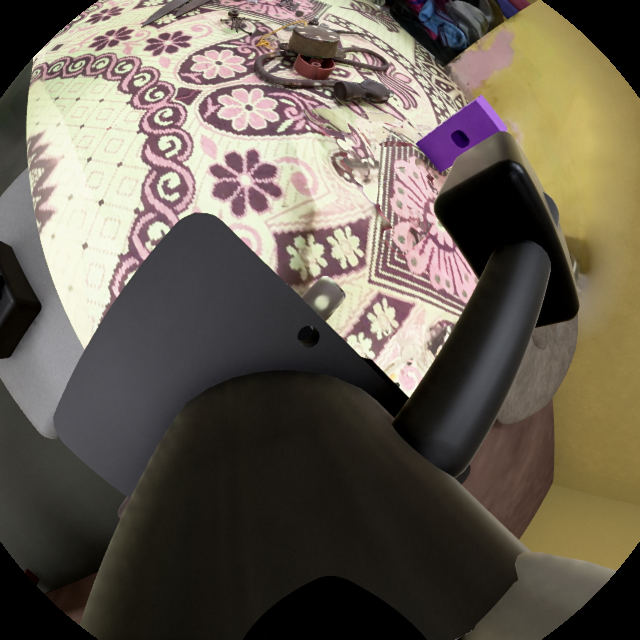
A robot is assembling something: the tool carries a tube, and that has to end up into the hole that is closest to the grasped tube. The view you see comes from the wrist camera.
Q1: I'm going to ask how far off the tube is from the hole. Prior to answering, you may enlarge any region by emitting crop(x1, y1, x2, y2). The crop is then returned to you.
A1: crop(220, 80, 540, 400)
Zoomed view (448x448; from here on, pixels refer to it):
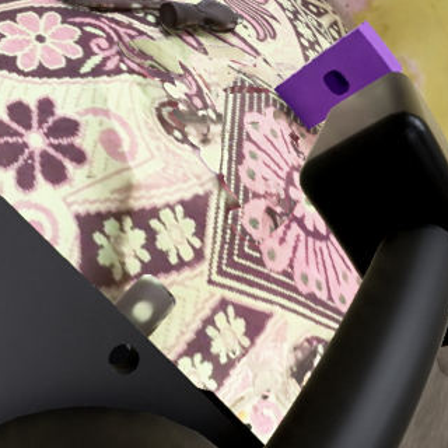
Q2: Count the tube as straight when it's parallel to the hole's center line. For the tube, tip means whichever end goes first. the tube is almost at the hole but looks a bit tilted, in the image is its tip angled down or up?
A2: its tip is angled up.
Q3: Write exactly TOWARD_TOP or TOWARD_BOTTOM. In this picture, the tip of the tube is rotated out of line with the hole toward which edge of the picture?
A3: TOWARD_TOP
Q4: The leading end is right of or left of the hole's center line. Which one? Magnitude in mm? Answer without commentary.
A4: 8 mm left
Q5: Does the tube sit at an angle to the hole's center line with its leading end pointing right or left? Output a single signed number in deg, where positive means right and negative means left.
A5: 6
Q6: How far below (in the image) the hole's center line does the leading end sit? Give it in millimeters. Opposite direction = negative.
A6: 12
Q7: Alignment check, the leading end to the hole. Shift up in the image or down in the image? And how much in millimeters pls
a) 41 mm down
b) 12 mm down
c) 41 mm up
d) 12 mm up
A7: d
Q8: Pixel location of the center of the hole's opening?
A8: (336, 82)
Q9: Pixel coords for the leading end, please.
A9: (160, 288)
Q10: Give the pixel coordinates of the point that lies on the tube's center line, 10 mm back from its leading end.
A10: (144, 305)
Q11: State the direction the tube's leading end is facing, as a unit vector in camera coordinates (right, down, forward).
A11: [0.66, -0.73, 0.16]
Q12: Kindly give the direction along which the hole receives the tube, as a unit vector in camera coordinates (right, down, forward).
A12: [0.59, -0.75, 0.29]
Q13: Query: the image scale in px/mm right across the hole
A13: 1.3
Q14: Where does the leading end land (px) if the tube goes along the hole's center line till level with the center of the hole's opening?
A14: (322, 90)
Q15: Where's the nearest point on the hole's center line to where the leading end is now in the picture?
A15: (179, 283)
